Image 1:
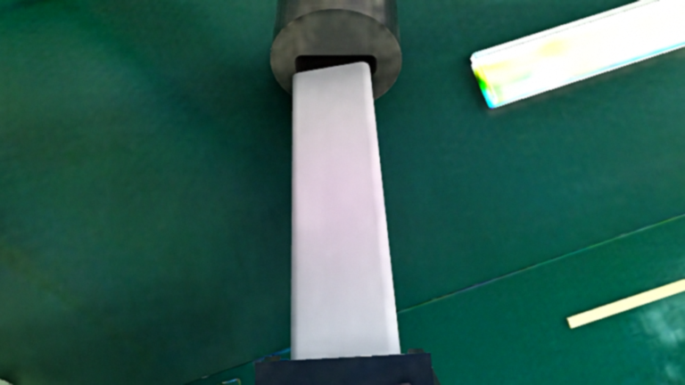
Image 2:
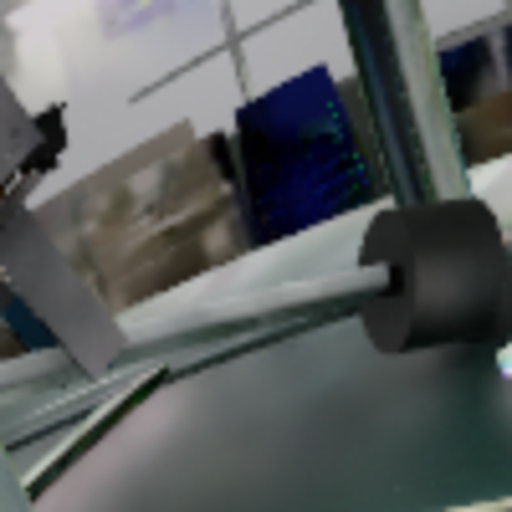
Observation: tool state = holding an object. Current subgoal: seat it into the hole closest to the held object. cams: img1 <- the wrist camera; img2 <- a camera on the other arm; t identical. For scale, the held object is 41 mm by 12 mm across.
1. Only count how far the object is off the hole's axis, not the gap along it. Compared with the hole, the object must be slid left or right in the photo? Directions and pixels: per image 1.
Right
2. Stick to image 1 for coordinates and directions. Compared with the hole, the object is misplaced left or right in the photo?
Left
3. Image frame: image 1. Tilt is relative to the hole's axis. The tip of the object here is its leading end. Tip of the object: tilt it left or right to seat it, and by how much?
Right by 3°
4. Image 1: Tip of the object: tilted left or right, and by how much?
Left by 3°
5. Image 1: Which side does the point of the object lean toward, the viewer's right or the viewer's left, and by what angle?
The viewer's left, 3°
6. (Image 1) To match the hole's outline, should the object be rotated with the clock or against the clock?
with
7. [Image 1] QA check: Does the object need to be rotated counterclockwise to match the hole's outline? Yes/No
No
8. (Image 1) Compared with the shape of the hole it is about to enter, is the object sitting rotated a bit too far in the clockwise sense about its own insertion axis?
No
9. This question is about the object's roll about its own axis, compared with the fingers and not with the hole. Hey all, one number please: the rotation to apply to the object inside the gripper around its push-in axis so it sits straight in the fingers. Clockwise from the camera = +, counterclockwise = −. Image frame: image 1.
10°
